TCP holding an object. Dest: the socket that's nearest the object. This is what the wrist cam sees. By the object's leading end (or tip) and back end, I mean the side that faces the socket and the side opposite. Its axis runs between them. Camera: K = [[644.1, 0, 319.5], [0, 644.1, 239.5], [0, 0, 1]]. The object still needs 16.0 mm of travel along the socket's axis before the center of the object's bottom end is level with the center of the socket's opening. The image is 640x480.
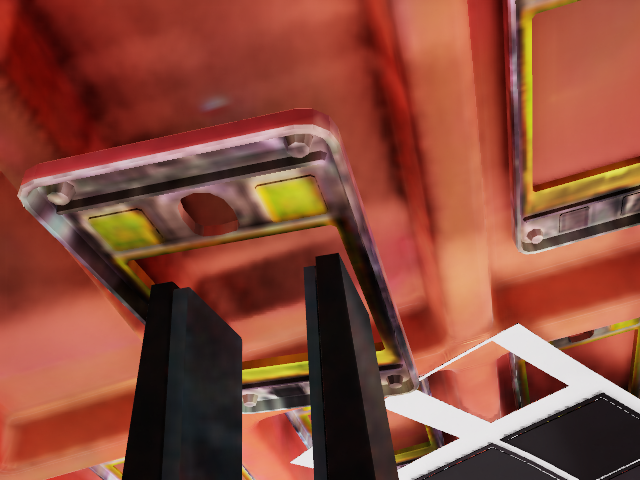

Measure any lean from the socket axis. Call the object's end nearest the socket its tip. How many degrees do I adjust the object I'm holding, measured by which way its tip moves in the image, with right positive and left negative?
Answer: -7°
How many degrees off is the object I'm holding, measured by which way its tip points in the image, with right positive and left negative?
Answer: 7°
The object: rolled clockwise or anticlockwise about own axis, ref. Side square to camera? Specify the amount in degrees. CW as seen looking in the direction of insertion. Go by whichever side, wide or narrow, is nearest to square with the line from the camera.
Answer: 19° anticlockwise
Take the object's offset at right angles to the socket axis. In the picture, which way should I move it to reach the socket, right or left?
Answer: right
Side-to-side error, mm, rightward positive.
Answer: -4 mm
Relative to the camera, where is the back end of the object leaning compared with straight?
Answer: Away from the camera
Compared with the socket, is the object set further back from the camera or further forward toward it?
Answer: Further back
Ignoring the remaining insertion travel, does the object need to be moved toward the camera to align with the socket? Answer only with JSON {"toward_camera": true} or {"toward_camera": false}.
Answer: {"toward_camera": true}
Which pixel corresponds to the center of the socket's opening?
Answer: [280, 229]
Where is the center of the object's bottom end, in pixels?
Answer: [267, 296]
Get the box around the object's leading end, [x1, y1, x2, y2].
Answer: [10, 94, 420, 398]
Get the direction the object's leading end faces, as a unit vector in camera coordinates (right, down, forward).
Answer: [-0.03, -0.81, 0.59]
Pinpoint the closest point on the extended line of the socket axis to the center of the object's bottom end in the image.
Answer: [288, 286]
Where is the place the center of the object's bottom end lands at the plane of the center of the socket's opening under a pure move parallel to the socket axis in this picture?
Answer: [261, 239]
